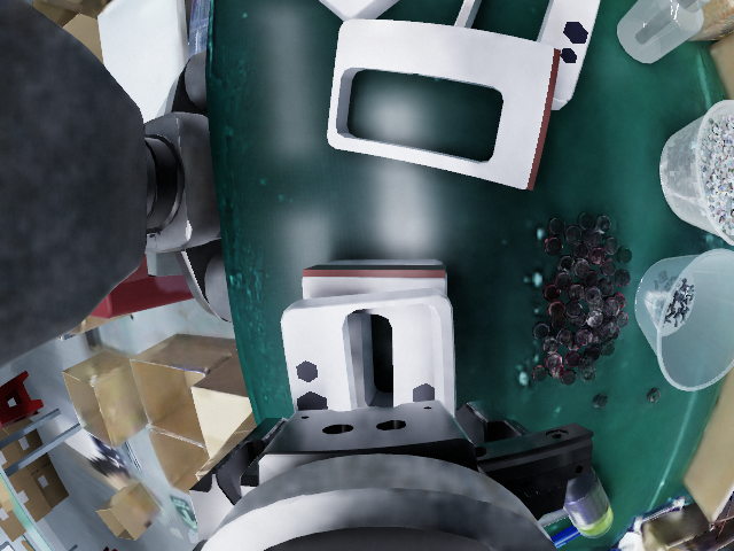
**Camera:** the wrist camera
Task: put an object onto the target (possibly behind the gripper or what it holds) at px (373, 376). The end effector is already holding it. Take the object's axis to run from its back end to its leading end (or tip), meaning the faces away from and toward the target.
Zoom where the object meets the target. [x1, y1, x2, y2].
[160, 120, 560, 520]
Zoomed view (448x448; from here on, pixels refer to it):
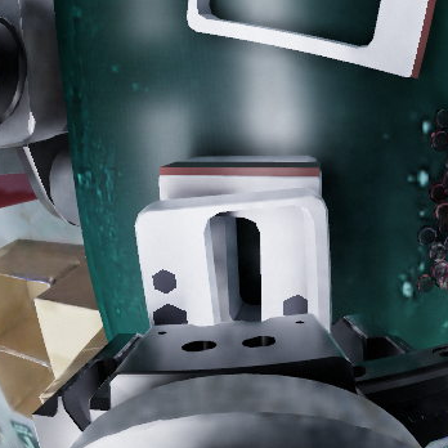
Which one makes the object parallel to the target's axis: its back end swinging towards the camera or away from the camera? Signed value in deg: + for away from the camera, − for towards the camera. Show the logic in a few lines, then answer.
Leading end at (241, 317)
10 mm back along its center line: (241, 329)
If it were straight, that would be at (235, 330)
The difference has a component of 3.3 px towards the camera
At about 2.08 px/mm, that's 3.3 / 2.08 = 1.6 mm
Its back end leans asin(1.6 / 10) = 9° that way, so its leading end points away from the camera
So: 9
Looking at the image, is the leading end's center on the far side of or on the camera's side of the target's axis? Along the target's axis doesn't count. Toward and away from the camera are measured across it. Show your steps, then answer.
Leading end at (241, 317), target at (239, 287)
Gap along the axis ≈ 12.5 mm
Pushed straight on, it lands at (247, 302)
Its miss has a component of 10.6 px away from the camera
Scale that way ≈ 1.97 px/mm
Offset = 10.6 / 1.97 = 5.4 mm
So: Far side
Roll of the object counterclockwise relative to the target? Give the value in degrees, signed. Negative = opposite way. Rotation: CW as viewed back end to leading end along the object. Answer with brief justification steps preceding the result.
Across its leading end, its midline runs from (160, 322) to (322, 308)
Matched to the target, that would run from (160, 317) to (322, 313)
So it's rolled about 4° counterclockwise
So: 4
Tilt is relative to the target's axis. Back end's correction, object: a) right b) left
b
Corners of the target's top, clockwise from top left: (156, 170), (321, 171), (311, 382), (177, 367)
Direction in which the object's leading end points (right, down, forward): [0.01, -0.12, 0.99]
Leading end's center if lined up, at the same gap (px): (232, 301)
